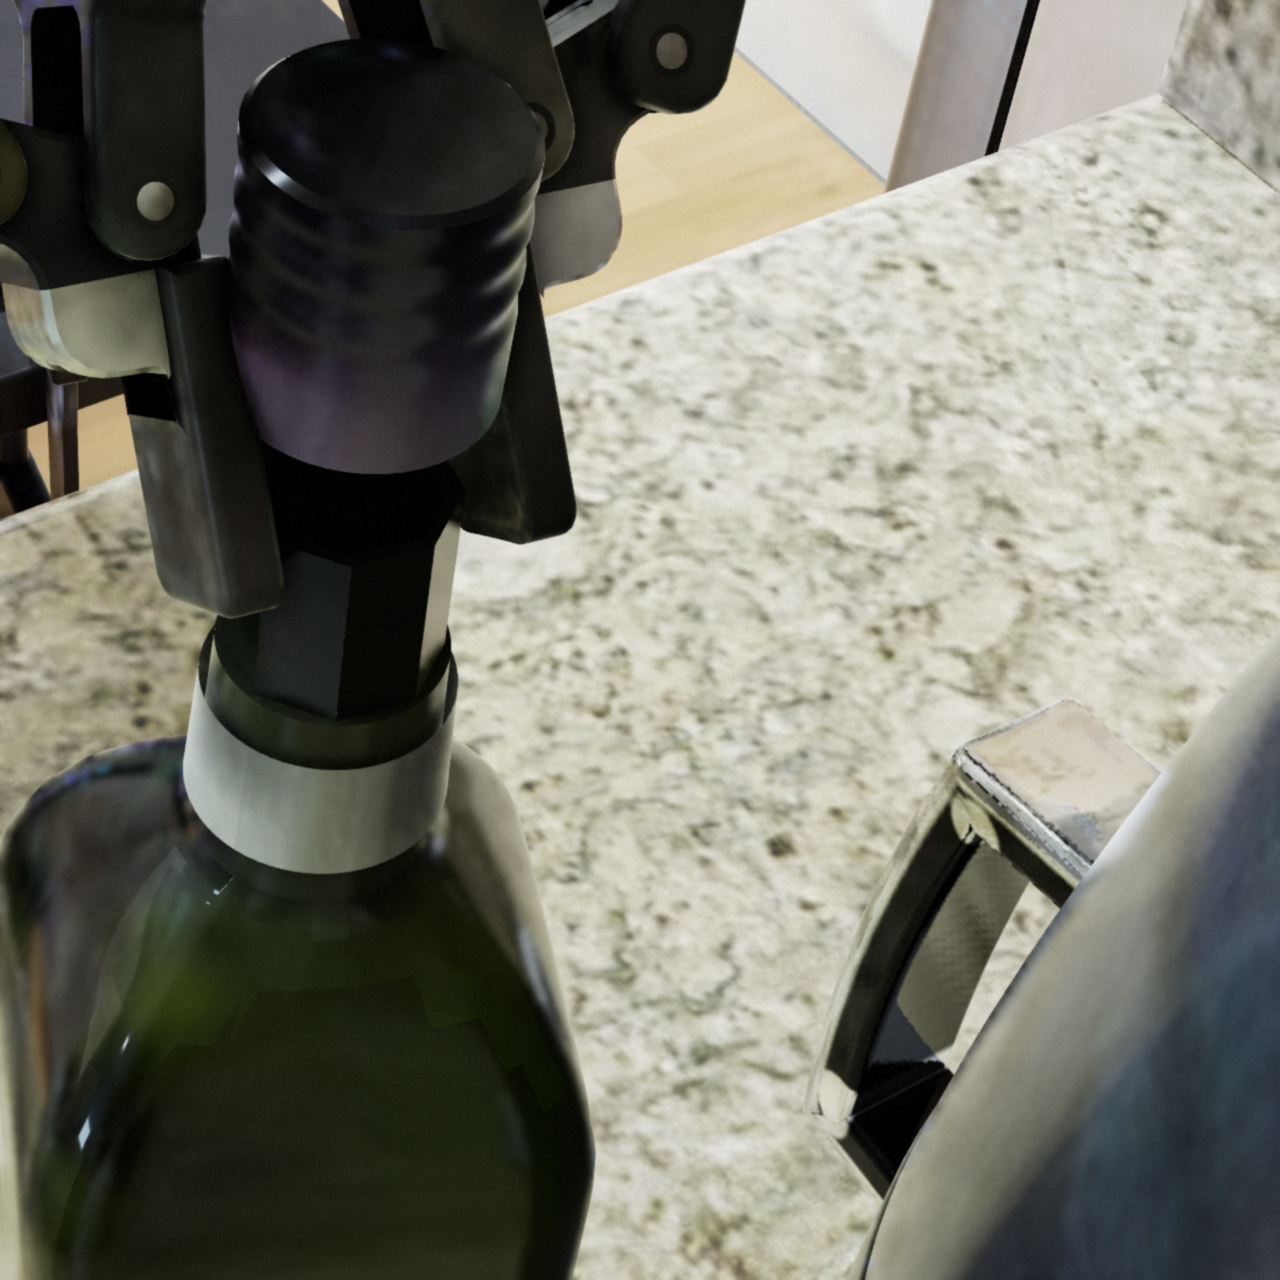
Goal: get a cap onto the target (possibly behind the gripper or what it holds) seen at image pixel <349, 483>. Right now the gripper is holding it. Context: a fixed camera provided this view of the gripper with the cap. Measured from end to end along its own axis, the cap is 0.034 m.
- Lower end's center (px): [360, 375]
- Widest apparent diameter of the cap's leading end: 287 px
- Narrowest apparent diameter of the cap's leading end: 188 px
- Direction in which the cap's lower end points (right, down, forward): [-0.16, 0.68, 0.71]
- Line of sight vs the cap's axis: 49 degrees
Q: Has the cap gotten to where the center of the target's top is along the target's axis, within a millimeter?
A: No
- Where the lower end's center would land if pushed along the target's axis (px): [351, 465]
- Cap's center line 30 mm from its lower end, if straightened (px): [382, 153]
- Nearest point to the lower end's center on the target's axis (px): [358, 393]
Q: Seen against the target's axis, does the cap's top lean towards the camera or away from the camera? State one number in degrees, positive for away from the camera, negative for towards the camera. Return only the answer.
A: 0
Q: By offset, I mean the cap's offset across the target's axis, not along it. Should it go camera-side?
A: Yes.
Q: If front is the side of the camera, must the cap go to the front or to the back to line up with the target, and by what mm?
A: To the front, 2.9 mm.
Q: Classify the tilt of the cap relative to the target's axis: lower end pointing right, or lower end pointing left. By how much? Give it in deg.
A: Left, 1 degree
